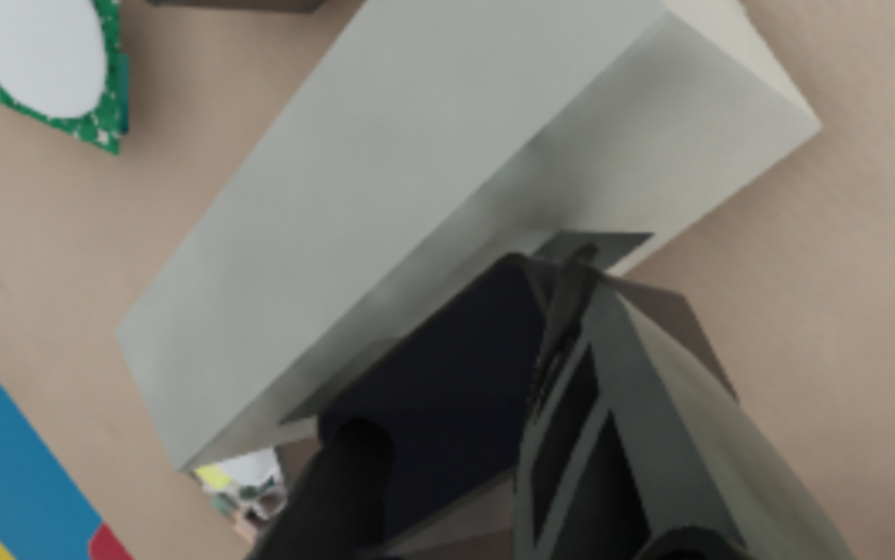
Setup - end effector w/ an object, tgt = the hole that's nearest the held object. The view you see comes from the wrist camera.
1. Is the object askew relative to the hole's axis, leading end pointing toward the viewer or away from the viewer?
away
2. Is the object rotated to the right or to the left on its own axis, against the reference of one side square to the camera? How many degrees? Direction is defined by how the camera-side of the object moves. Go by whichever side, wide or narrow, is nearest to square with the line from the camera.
left, 36 deg
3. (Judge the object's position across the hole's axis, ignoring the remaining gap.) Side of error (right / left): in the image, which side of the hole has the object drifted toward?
Right
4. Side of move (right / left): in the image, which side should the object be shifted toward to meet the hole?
Left
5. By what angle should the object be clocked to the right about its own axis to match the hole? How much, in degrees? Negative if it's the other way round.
0
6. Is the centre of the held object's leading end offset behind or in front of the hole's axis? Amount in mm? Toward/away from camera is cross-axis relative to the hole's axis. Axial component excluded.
Unclear from this view: somewhere between 5.0 mm in front and 7.0 mm behind. I'd look again from closer, or from another side.
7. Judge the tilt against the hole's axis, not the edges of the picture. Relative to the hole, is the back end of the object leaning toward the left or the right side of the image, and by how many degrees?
Toward the left side, 7 degrees
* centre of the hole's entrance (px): (476, 324)
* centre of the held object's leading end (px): (502, 345)
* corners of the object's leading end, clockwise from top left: (313, 412), (514, 244), (676, 284), (495, 406)
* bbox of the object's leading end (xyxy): [313, 244, 676, 412]
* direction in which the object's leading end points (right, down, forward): [-0.37, -0.86, 0.35]
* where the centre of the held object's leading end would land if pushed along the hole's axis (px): (487, 318)
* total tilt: 11 deg
